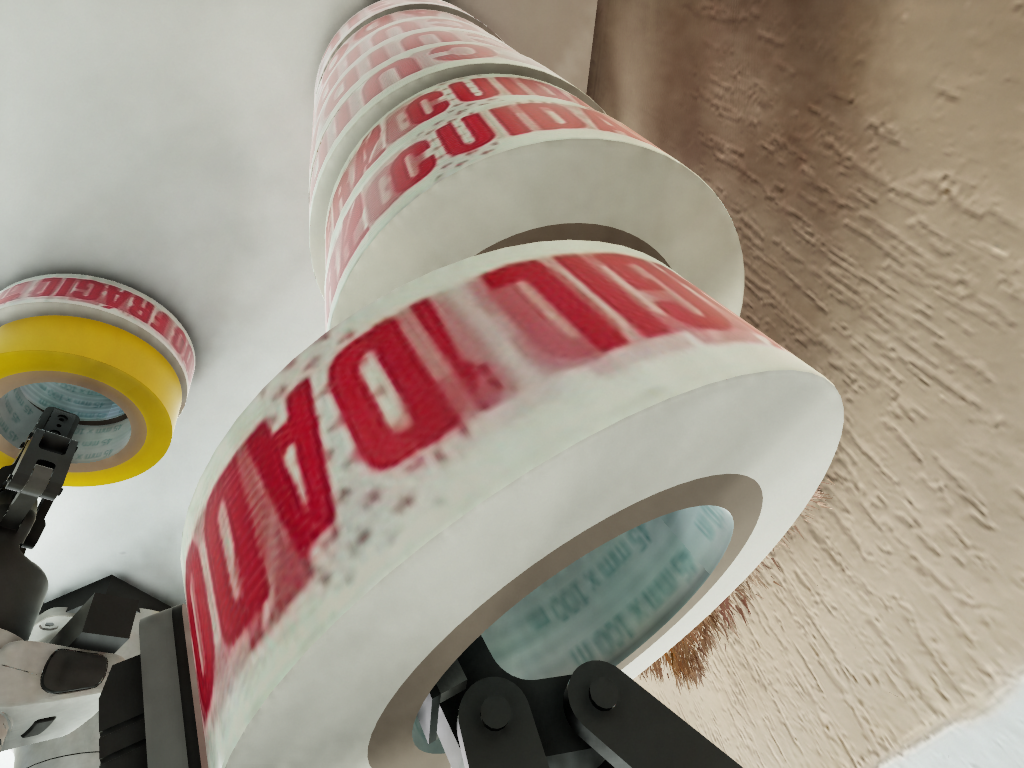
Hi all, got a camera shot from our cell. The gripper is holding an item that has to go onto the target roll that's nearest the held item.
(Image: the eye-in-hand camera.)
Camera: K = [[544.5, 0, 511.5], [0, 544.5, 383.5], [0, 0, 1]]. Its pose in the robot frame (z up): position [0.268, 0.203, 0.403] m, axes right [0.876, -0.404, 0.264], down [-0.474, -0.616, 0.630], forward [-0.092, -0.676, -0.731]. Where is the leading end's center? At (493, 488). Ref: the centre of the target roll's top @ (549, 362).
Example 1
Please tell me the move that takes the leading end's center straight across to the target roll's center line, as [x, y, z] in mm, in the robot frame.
[28.2, -10.7, 0.0]
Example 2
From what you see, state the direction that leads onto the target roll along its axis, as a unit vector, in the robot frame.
[0.00, 0.00, -1.00]
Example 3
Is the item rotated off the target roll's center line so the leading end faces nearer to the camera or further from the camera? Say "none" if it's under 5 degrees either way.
nearer
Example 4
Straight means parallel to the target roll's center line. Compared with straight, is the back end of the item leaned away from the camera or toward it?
Away from the camera
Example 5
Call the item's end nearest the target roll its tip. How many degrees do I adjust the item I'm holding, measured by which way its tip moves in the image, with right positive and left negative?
13°
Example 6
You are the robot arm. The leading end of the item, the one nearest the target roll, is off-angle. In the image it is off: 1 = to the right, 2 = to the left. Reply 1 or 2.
2
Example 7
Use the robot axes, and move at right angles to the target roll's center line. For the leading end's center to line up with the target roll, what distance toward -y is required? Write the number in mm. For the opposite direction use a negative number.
11
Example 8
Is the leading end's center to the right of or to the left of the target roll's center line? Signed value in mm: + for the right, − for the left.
-29
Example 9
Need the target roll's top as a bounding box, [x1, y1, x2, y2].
[326, 137, 745, 501]
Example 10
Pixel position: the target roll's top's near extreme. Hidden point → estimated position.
(482, 157)
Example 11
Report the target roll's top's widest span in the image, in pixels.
442 px
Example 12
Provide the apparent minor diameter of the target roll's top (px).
334 px
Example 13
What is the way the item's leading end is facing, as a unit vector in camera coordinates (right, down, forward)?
[-0.49, -0.60, 0.63]
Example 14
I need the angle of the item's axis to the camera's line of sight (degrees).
59 degrees
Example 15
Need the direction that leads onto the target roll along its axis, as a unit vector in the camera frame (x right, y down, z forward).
[-0.26, -0.63, 0.73]
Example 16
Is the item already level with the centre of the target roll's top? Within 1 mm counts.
no
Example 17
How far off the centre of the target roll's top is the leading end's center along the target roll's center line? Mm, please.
44 mm
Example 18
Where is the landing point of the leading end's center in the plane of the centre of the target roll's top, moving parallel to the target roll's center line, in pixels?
(460, 382)
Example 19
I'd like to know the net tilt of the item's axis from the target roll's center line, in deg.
14 degrees
